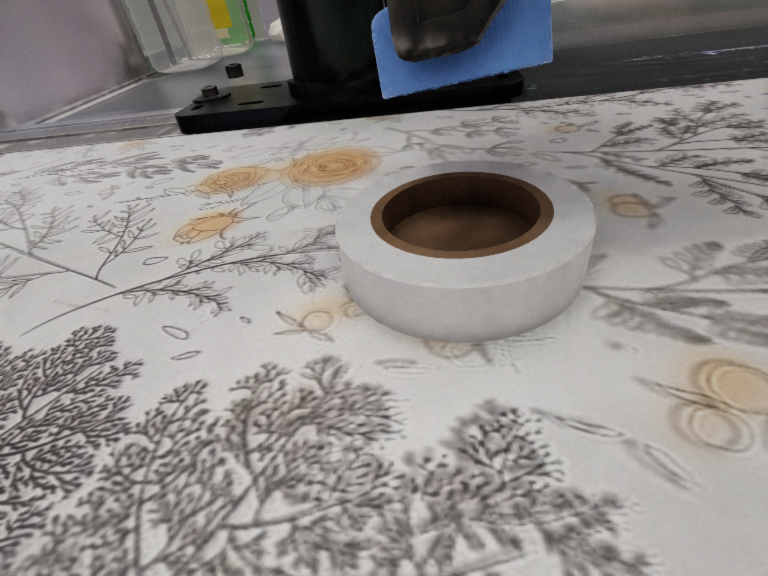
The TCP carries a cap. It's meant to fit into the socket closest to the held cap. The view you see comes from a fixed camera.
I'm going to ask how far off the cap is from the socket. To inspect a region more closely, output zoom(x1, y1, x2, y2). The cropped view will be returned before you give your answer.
zoom(350, 30, 690, 370)
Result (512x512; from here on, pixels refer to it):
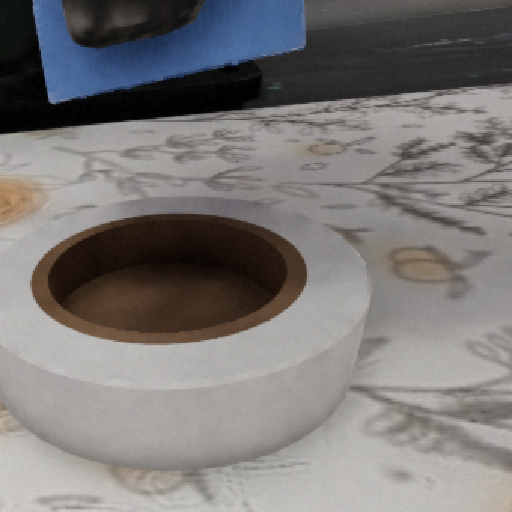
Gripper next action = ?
Swing the cap's rear end 7 degrees to the right and 13 degrees nearer to the camera, pivoting on its bottom. Shift the cap 1.2 mm to the left and 2.7 mm nearer to the camera. Then slide it straight in.
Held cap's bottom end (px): (171, 78)
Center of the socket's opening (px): (163, 268)
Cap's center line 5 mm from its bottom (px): (166, 35)
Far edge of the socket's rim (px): (163, 220)
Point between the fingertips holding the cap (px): (209, 46)
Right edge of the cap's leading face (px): (303, 49)
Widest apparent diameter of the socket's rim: 239 px
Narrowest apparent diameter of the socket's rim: 112 px
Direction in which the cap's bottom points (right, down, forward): [0.20, 0.89, 0.40]
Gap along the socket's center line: 26.0 mm
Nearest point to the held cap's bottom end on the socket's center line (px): (161, 84)
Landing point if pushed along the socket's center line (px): (171, 259)
